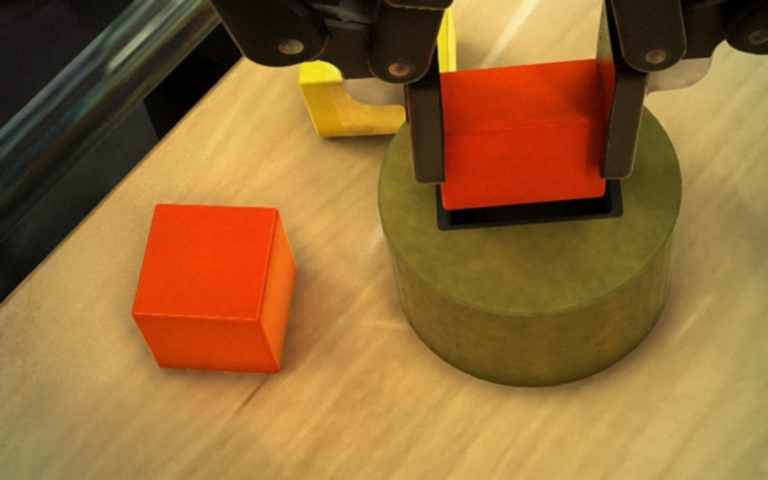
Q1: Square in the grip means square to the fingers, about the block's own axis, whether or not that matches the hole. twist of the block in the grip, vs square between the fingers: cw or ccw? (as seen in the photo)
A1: ccw
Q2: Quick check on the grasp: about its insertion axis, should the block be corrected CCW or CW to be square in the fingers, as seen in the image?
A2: CW
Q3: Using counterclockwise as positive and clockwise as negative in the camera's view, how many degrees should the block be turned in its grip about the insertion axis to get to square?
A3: -2°
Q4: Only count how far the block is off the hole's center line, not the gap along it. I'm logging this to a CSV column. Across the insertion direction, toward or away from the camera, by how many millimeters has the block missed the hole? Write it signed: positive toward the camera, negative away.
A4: 2.2
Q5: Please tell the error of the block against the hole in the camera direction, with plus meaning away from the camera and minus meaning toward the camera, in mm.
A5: -2.2 mm
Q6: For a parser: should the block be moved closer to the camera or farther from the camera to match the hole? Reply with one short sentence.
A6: It should be moved farther from the camera.
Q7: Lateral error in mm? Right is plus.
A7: -1.4 mm
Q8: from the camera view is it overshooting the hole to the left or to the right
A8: to the left
